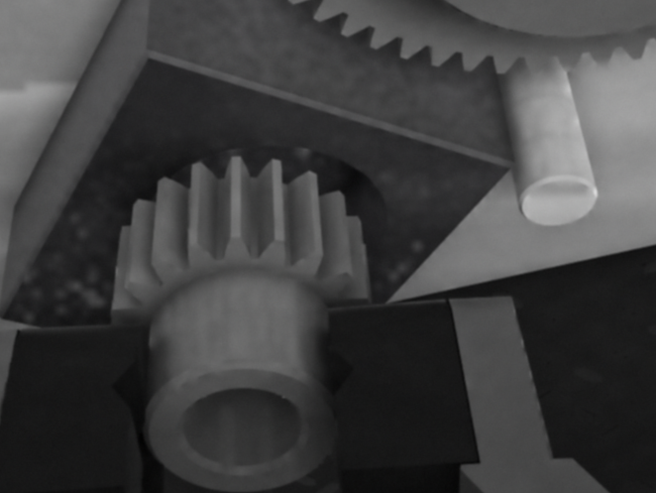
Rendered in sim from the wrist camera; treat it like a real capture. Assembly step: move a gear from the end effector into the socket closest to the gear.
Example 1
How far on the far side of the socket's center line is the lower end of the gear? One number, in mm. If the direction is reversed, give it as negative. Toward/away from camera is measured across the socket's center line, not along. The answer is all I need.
-7
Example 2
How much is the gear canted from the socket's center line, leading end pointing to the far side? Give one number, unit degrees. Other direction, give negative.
11
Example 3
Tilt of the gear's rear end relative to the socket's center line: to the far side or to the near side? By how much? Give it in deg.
Near side, 11 degrees
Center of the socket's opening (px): (267, 224)
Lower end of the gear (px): (242, 252)
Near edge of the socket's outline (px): (267, 145)
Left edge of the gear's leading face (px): (118, 255)
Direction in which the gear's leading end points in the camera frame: [-0.04, -0.57, 0.82]
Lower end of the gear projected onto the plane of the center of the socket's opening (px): (242, 180)
